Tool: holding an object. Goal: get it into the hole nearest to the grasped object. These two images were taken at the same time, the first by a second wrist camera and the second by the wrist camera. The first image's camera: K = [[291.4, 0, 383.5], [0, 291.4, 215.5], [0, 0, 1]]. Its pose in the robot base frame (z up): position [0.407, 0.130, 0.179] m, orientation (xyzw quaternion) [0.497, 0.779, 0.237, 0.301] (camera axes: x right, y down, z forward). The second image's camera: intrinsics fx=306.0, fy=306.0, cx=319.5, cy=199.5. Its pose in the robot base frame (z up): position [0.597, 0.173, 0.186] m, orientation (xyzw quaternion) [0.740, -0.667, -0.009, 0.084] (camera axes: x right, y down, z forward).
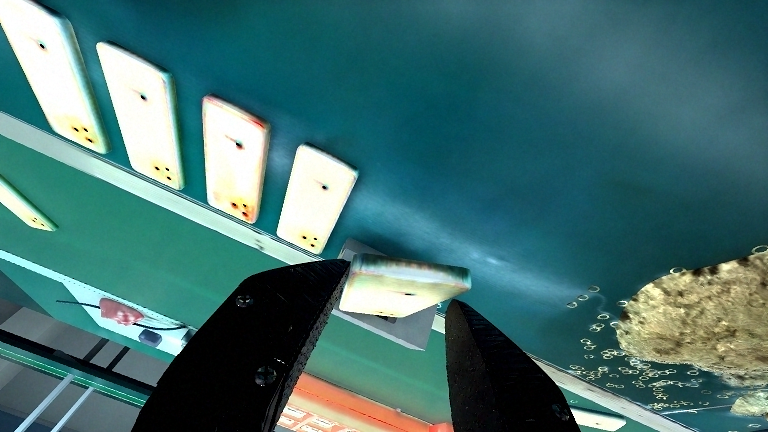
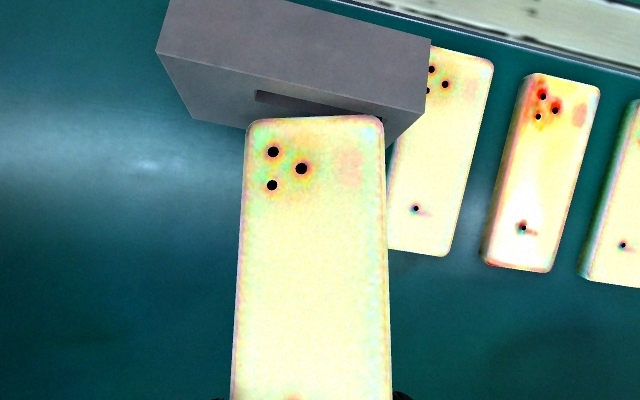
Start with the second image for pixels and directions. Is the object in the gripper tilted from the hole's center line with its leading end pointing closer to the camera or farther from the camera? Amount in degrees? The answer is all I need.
0°

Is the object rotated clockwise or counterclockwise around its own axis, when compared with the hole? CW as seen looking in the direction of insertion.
Counterclockwise

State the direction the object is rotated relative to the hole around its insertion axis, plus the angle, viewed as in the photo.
counterclockwise, 16°

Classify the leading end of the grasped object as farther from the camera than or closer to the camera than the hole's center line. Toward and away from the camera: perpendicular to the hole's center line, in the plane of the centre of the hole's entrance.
Closer

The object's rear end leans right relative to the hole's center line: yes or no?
Yes

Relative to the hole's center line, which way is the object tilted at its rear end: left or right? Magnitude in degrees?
8° right

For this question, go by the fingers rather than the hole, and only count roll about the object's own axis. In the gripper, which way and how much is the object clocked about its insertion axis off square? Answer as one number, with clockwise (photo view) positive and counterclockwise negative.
-12°

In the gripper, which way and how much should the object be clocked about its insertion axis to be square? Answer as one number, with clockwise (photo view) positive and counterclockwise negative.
12°
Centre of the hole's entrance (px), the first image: [368, 305]
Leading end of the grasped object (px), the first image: [371, 308]
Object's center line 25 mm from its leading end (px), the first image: [377, 304]
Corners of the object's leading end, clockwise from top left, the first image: [343, 299], [401, 307], [400, 317], [341, 310]
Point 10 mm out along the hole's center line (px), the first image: [371, 304]
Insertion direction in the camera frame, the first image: [-0.31, 0.35, 0.88]
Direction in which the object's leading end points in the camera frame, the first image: [-0.18, 0.41, 0.90]
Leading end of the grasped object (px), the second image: [314, 119]
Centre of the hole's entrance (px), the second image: [321, 109]
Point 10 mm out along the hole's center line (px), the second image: [317, 134]
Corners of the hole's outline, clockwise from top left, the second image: [253, 88], [389, 118], [380, 128], [254, 100]
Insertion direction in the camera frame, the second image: [0.15, -0.97, 0.20]
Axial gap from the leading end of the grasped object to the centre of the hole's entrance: 5.5 mm
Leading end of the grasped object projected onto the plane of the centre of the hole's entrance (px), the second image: [316, 106]
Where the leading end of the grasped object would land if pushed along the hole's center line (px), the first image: [369, 309]

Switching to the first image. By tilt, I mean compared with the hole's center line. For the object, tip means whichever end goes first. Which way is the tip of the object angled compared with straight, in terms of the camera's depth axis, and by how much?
Away from the camera, 7°

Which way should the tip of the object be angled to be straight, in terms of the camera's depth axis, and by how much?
Toward the camera, 7°
